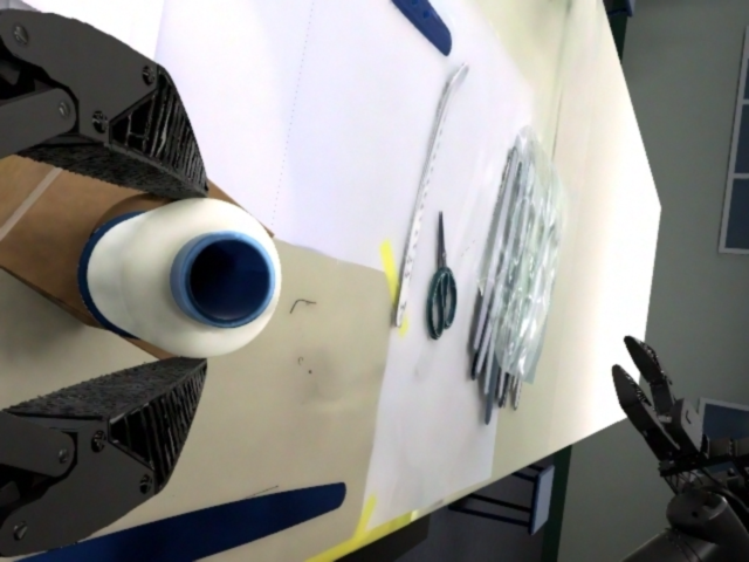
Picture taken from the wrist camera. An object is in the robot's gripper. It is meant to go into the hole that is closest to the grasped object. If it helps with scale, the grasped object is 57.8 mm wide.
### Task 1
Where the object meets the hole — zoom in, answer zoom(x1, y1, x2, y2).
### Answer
zoom(0, 110, 380, 490)
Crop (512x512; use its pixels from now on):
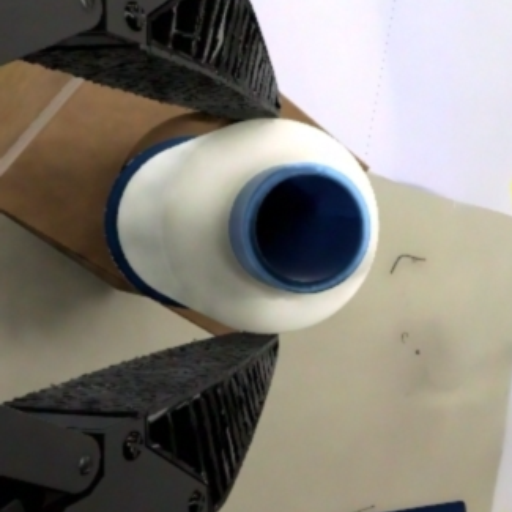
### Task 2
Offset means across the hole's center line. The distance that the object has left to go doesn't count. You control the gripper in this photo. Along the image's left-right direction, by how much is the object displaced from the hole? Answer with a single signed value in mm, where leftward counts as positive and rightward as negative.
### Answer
+8.2 mm
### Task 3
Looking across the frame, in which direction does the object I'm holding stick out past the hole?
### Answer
To the left.
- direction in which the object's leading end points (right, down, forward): [-0.54, -0.01, 0.84]
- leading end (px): (199, 222)
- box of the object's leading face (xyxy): [103, 136, 285, 308]
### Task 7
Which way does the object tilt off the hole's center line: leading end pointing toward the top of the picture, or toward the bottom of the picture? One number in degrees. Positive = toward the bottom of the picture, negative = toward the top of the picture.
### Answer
13
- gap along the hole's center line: 23.9 mm
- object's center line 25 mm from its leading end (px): (216, 223)
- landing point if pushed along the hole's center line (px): (187, 206)
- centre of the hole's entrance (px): (210, 195)
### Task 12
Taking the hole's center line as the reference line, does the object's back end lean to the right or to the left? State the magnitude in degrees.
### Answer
3° right
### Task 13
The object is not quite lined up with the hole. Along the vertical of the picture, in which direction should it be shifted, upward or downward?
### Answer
Upward
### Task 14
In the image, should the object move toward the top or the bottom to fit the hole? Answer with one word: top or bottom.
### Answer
top
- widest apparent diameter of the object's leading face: 181 px
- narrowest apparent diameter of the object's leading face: 171 px
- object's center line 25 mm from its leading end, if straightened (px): (214, 241)
